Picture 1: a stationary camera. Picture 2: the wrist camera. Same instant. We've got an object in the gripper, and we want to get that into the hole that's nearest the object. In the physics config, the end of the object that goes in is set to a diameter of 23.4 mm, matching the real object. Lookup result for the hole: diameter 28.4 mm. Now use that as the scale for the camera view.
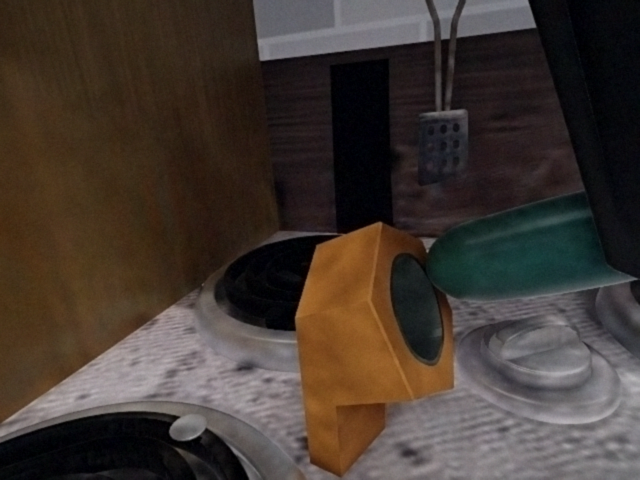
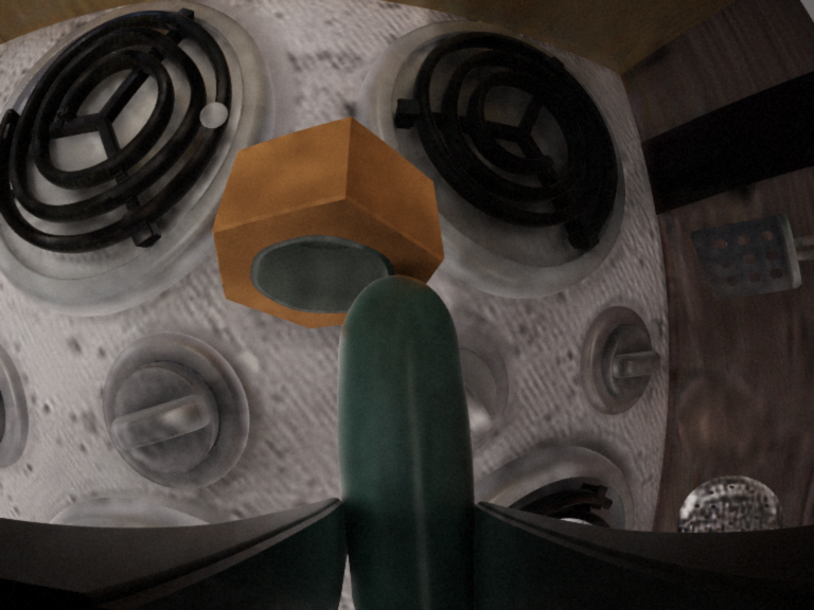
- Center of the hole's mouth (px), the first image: (419, 306)
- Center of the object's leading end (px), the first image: (427, 270)
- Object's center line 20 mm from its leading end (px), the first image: (497, 255)
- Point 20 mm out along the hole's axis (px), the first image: (494, 290)
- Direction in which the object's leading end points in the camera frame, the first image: [-0.81, 0.25, 0.54]
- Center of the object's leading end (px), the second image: (395, 280)
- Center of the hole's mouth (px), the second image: (322, 281)
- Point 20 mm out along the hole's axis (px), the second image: (318, 372)
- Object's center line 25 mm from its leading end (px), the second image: (402, 401)
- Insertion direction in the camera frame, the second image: [-0.06, -0.89, 0.46]
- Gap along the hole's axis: 0.7 mm
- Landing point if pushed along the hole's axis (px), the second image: (395, 277)
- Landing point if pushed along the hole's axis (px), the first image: (425, 271)
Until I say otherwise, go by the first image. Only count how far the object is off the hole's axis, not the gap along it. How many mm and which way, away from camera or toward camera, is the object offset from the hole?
12.2 mm away from the camera.
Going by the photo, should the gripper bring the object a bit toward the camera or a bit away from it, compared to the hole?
A bit toward the camera, 12.2 mm.
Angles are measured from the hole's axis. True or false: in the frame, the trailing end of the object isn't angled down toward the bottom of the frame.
False
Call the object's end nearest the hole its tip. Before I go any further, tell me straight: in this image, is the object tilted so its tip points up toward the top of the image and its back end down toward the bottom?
Yes
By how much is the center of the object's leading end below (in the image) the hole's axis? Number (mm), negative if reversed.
-9.2
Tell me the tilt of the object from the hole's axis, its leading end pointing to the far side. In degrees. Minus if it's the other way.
-2
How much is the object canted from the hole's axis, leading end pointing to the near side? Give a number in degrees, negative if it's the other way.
+2
